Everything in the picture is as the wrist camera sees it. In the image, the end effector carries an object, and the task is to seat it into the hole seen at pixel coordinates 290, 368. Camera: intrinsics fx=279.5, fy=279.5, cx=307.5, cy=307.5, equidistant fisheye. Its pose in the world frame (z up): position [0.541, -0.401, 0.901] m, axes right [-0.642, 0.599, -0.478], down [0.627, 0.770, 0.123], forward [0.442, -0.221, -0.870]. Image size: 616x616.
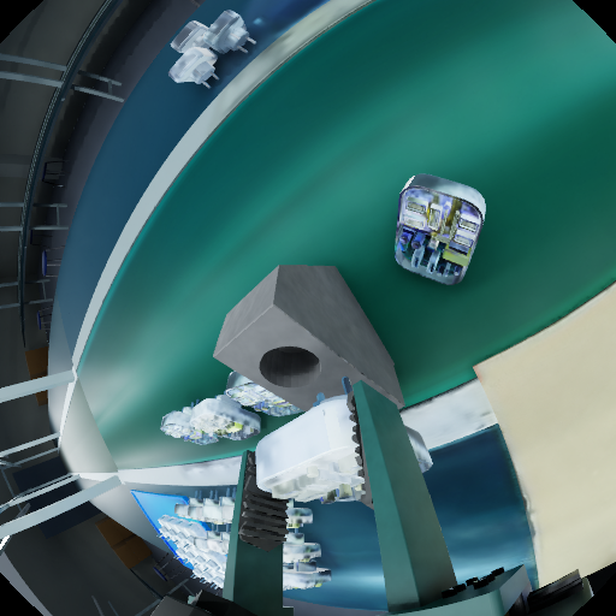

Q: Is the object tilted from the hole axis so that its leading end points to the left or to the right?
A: left
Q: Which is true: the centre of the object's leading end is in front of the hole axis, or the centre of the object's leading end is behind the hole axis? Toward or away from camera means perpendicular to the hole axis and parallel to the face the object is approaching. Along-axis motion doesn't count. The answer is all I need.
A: in front
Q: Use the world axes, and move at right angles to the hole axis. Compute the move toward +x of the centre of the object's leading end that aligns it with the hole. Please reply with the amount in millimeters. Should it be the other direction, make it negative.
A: 20
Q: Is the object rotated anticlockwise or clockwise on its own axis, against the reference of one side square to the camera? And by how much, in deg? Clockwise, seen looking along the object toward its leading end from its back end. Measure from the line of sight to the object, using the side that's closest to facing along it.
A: anticlockwise, 32.2°
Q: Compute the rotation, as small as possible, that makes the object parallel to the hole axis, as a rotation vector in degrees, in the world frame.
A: [5, 3, -2]
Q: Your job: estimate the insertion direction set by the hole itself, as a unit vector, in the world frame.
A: [0.00, -0.64, -0.77]
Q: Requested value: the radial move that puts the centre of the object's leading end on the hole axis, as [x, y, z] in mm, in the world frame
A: [20.2, -12.1, 10.1]
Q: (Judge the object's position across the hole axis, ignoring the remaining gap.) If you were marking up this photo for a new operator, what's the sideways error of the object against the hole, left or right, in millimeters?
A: Right, 25 mm
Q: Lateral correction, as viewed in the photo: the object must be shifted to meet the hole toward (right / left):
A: Left
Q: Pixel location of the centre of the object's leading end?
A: x=332, y=385
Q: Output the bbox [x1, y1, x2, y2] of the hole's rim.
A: [259, 346, 321, 387]
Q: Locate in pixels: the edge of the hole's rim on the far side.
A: x=292, y=388
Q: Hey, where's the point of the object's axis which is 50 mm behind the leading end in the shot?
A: x=350, y=464
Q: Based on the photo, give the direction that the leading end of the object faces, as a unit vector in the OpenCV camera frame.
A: [-0.13, -0.59, 0.79]
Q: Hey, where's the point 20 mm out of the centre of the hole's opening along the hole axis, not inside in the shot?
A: x=289, y=393
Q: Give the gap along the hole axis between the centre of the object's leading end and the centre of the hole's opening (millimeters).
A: 18 mm
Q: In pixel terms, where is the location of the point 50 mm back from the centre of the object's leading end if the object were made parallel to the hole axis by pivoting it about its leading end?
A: x=339, y=465
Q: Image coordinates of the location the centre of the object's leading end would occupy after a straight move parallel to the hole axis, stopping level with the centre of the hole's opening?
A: x=329, y=362
